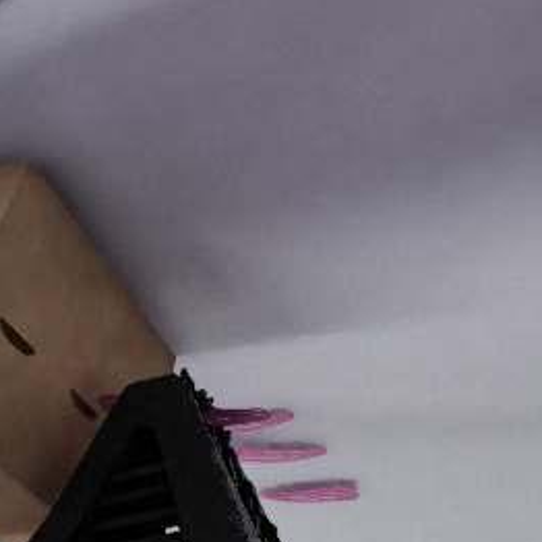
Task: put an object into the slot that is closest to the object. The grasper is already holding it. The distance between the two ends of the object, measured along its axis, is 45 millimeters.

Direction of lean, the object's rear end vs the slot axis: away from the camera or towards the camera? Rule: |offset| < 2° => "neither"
Towards
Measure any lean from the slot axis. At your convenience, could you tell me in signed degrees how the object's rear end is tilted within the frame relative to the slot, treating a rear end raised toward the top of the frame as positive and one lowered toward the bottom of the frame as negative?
-7°
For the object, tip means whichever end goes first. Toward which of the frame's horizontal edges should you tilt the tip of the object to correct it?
Toward the bottom edge
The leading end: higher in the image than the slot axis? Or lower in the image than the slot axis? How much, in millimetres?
0 mm
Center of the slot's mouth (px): (83, 407)
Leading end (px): (101, 407)
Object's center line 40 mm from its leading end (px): (248, 418)
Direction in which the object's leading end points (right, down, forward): [-0.88, 0.08, 0.47]
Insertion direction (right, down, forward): [-0.91, 0.18, 0.36]
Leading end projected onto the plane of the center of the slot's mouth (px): (87, 408)
